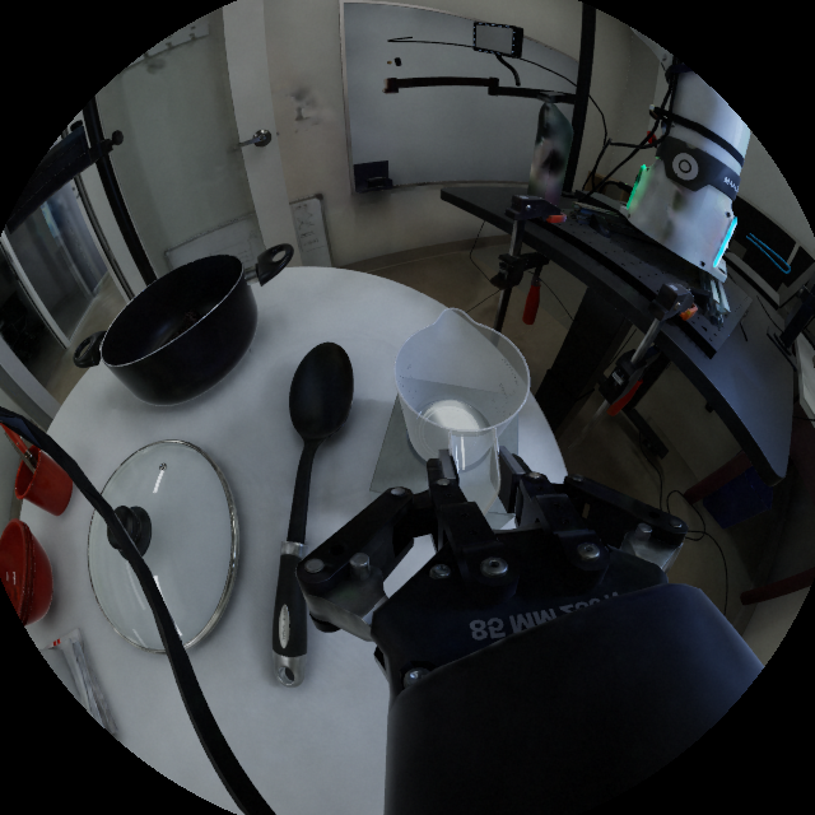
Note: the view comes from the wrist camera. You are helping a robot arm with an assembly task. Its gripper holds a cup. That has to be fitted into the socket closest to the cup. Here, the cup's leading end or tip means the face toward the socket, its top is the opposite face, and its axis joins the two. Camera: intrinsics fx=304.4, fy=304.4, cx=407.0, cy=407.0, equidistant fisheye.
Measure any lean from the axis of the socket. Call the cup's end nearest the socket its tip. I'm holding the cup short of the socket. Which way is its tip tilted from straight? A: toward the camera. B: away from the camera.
B
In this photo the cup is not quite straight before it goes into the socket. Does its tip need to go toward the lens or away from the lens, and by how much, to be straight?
Toward the lens, 5°
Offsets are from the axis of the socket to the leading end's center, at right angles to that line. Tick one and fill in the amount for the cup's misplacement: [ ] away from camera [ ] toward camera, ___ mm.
Toward camera, 3.7 mm
